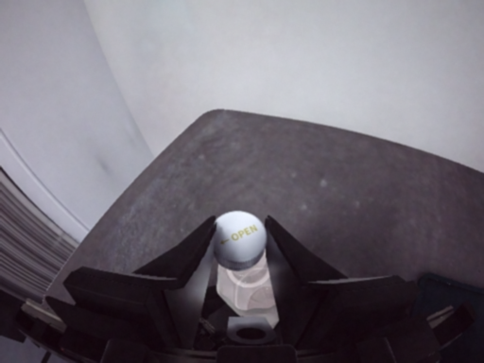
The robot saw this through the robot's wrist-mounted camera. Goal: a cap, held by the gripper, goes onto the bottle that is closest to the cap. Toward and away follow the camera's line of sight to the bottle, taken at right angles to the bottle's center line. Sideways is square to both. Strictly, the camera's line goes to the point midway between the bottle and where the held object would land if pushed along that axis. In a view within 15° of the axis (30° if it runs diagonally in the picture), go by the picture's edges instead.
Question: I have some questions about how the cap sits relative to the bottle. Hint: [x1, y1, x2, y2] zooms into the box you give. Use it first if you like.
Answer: [180, 210, 280, 310]
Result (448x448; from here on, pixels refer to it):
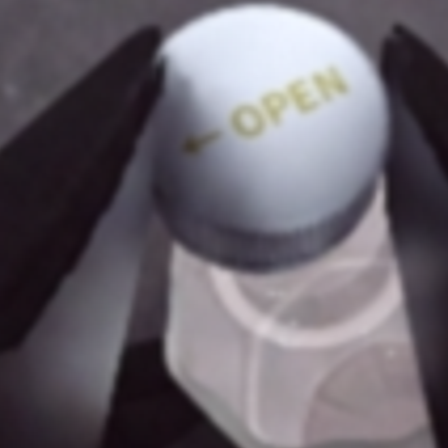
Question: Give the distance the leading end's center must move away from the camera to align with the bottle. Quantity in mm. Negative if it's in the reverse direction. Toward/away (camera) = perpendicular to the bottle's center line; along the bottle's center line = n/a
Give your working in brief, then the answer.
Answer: Leading end at (259, 162), bottle at (298, 211)
Gap along the axis ≈ 11.3 mm
Pushed straight on, it lands at (275, 196)
Its miss has a component of 23.2 px further from the camera
Scale that way ≈ 6.64 px/mm
Offset = 23.2 / 6.64 = 3.5 mm
=> -3.5
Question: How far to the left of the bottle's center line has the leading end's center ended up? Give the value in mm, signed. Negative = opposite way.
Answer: +1.9
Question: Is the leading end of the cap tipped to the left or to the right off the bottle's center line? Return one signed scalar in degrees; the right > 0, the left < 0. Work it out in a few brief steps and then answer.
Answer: Leading end at (259, 162)
10 mm back along its center line: (261, 130)
If it were straight, that would be at (242, 127)
The difference has a component of 16.7 px to the right
At about 8.49 px/mm, that's 16.7 / 8.49 = 2.0 mm
Its upper end leans asin(2.0 / 10) = 12° that way, so its leading end points to the left
=> -12
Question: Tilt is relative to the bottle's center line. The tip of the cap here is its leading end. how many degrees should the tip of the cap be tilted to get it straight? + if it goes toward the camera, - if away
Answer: +7°
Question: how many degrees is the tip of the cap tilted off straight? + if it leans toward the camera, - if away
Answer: -7°
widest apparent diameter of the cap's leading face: 236 px
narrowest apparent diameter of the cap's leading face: 214 px
